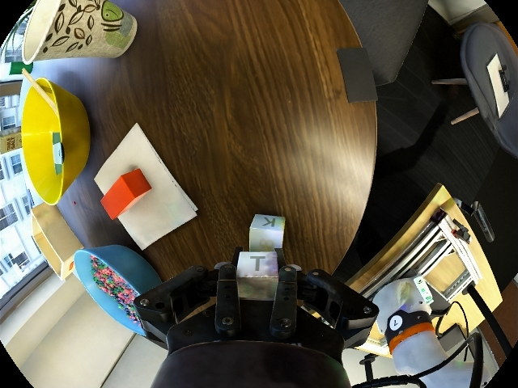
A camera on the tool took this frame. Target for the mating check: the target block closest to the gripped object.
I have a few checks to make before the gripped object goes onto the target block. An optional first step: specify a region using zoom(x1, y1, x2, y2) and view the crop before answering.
zoom(220, 220, 320, 320)
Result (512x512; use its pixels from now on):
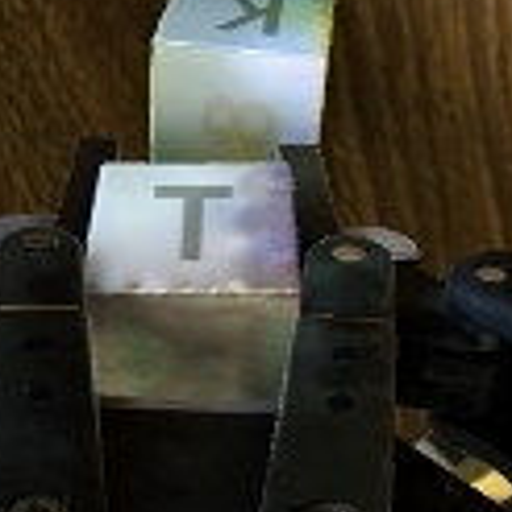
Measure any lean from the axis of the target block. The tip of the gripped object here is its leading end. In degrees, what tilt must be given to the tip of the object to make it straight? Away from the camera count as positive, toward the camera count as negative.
-3°
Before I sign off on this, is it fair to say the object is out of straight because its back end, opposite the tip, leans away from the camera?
No
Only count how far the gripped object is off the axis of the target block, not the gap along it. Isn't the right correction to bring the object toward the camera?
Yes
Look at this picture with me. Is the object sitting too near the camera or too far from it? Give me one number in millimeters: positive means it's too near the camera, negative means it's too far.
-9.7 mm
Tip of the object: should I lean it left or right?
Right.
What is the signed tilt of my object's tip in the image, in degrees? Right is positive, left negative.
-8°
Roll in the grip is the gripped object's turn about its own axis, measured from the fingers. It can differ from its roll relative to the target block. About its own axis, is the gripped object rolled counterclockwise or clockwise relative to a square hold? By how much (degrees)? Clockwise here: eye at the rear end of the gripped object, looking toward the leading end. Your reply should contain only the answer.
Counterclockwise, 2°
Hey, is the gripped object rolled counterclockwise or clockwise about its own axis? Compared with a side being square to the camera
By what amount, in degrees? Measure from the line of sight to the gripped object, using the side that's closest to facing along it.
Counterclockwise, 3°
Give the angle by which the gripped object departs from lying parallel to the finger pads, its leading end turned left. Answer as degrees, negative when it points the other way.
0
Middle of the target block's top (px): [234, 121]
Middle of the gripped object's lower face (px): [196, 233]
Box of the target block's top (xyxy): [149, 40, 327, 197]
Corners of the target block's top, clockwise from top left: [150, 40], [327, 58], [312, 197], [149, 177]
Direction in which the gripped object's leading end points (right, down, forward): [0.03, -0.33, 0.95]
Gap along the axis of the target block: 19.8 mm
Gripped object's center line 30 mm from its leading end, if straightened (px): [160, 365]
